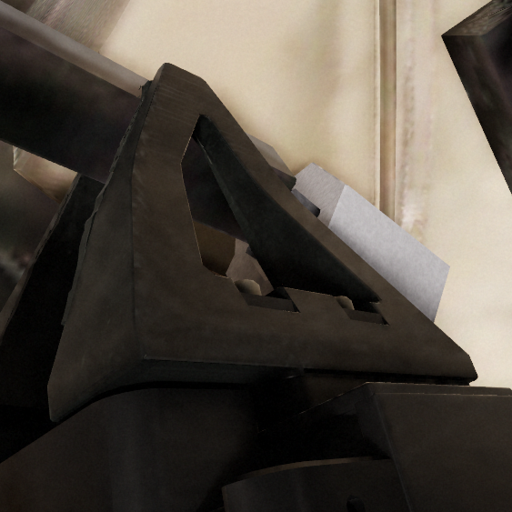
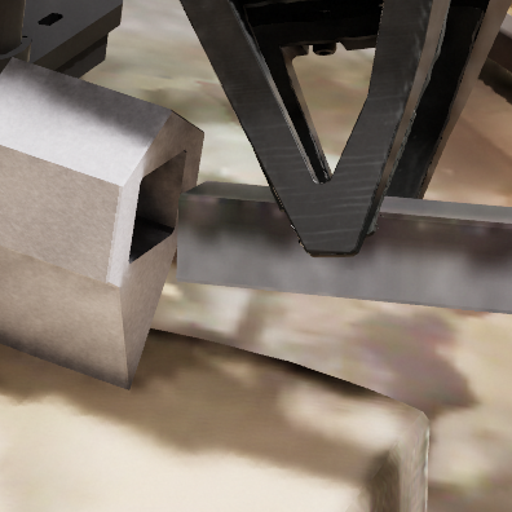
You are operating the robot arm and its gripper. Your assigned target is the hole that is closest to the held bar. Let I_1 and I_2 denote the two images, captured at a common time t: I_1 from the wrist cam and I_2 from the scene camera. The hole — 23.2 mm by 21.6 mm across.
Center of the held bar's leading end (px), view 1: [260, 193]
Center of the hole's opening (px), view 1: [281, 232]
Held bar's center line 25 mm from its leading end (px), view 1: [182, 156]
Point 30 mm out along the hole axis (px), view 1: [194, 170]
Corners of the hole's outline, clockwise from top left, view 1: [294, 187], [322, 211], [266, 282], [244, 251]
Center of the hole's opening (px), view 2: [157, 206]
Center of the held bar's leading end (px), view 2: [192, 230]
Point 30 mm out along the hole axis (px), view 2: [276, 247]
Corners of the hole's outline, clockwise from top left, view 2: [140, 178], [187, 148], [174, 232], [127, 265]
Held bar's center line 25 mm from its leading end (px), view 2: [300, 240]
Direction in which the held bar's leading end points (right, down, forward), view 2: [-0.95, -0.08, 0.30]
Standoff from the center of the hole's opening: 11.5 mm
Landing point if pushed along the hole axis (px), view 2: [147, 214]
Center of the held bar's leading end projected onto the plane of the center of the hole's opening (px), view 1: [292, 216]

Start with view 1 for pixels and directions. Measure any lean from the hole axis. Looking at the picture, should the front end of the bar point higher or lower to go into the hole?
lower

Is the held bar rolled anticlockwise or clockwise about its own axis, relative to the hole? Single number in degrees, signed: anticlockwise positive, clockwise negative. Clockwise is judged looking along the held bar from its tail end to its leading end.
-10

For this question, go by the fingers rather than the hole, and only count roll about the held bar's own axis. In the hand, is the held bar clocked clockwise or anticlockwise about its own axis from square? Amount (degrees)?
23° anticlockwise

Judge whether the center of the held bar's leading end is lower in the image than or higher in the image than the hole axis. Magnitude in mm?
5.2 mm higher

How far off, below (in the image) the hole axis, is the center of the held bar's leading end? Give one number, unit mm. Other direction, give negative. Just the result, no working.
-5.2

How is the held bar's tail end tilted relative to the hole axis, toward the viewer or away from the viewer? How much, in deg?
10° toward

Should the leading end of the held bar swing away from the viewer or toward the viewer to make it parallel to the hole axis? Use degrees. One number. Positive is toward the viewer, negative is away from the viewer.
10
